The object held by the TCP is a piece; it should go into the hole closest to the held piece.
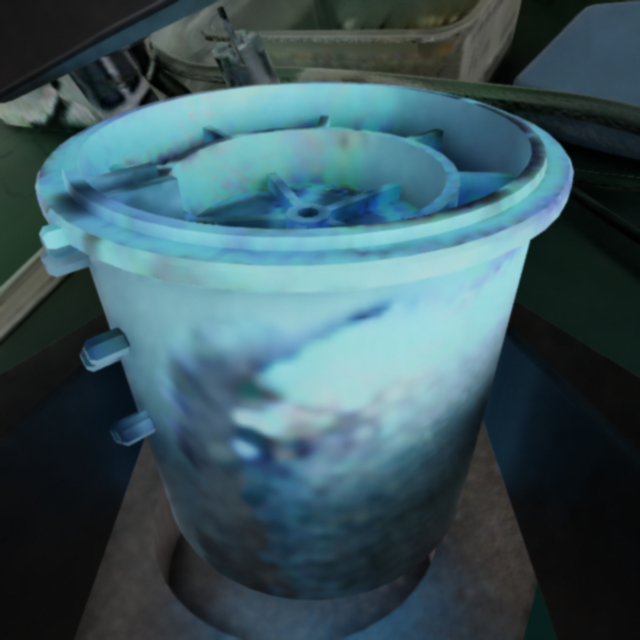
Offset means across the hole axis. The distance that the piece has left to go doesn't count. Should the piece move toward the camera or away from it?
away

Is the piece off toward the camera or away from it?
toward

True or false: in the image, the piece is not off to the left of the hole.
True

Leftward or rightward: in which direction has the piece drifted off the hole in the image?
Rightward

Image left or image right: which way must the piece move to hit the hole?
Image left

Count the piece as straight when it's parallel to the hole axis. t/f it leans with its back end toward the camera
true

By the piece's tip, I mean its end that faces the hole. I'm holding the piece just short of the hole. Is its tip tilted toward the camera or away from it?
Away from the camera.

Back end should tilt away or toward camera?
away
